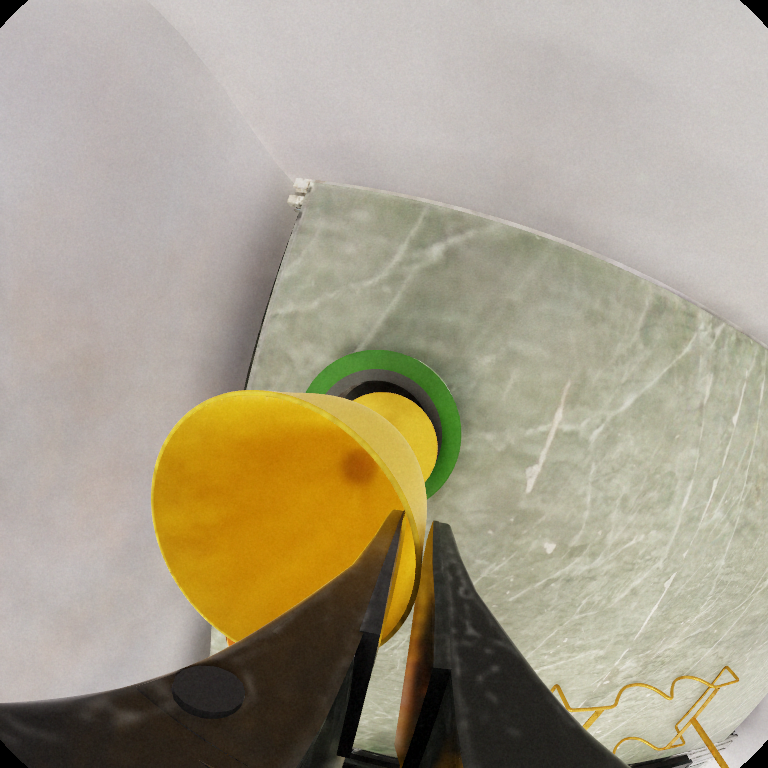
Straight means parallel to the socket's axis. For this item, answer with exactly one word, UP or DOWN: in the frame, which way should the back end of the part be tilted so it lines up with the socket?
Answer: DOWN

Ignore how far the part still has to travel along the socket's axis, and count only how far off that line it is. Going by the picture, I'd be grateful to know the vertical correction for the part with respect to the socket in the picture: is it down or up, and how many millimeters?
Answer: Up, 6.0 mm

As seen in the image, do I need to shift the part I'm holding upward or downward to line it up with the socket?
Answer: upward

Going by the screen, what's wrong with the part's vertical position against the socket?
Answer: It's low

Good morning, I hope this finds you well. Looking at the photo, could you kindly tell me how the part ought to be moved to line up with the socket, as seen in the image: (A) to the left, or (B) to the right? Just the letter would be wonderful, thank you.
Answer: A

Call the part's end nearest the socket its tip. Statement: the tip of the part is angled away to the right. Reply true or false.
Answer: true
